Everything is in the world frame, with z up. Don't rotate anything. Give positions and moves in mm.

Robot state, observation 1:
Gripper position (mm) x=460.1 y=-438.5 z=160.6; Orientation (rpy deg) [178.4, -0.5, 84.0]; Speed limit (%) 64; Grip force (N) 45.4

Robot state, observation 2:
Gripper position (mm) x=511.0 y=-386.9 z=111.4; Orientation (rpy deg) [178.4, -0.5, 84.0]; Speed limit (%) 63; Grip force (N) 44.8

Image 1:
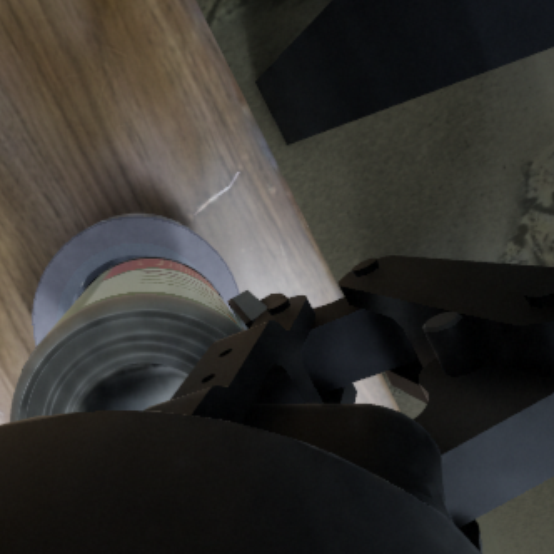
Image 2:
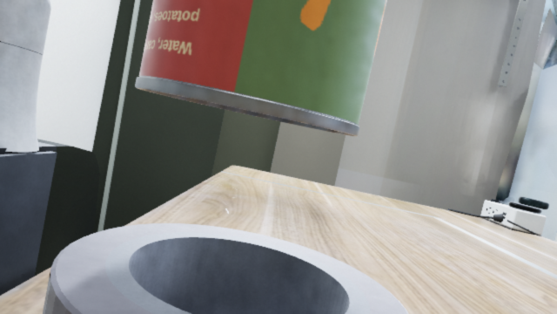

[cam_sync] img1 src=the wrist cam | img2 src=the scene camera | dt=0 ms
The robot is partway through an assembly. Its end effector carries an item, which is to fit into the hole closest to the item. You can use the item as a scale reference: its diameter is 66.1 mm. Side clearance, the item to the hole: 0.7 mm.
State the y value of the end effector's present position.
-386.9 mm
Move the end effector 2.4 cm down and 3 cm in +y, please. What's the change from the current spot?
x=0.0 y=30.0 z=-24.0
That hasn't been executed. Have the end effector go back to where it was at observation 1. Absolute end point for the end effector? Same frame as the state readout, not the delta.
x=460.1 y=-438.5 z=160.6
